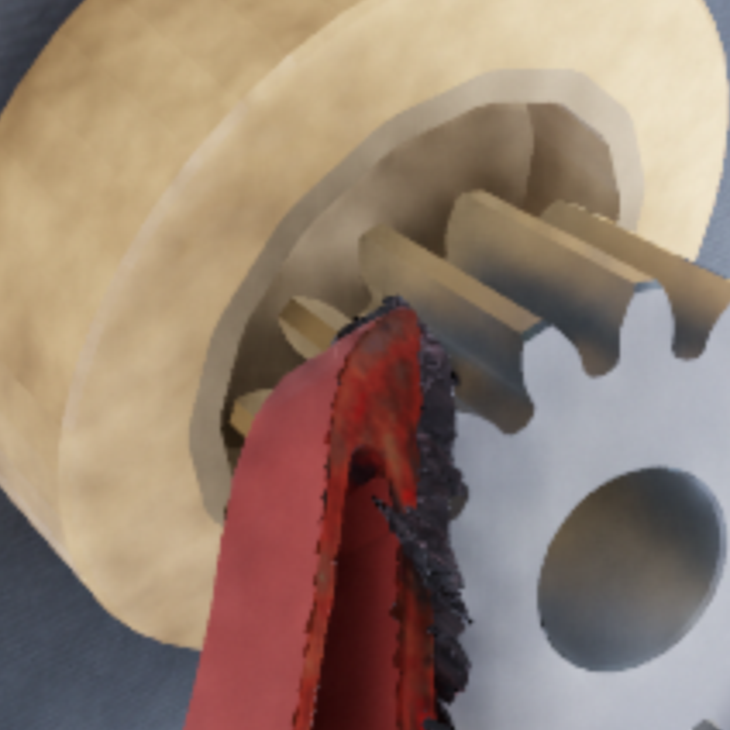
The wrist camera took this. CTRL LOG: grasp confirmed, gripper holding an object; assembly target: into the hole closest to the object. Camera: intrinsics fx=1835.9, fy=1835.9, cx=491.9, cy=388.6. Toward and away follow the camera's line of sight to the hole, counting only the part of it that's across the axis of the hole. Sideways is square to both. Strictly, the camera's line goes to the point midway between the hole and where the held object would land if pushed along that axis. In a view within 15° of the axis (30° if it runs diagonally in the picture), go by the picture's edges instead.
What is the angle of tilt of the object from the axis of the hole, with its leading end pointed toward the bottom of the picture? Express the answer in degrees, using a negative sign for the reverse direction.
+3

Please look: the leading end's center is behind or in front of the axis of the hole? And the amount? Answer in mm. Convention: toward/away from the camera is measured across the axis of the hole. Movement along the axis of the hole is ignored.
2.5 mm in front

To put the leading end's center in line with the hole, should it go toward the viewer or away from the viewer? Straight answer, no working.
away

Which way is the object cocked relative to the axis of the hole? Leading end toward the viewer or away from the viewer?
away

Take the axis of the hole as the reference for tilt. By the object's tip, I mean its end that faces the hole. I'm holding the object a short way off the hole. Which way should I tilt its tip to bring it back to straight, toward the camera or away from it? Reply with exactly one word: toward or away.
toward

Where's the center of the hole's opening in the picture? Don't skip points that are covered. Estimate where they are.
[433, 325]

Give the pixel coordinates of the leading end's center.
[467, 443]

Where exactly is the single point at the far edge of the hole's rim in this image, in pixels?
[523, 410]

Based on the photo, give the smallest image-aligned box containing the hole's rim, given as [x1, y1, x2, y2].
[222, 102, 616, 526]

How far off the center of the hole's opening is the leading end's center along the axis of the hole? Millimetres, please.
11.7 mm

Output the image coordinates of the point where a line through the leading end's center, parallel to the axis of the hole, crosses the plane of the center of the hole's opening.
[378, 362]

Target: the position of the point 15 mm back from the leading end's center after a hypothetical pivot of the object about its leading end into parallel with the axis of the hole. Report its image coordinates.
[591, 556]
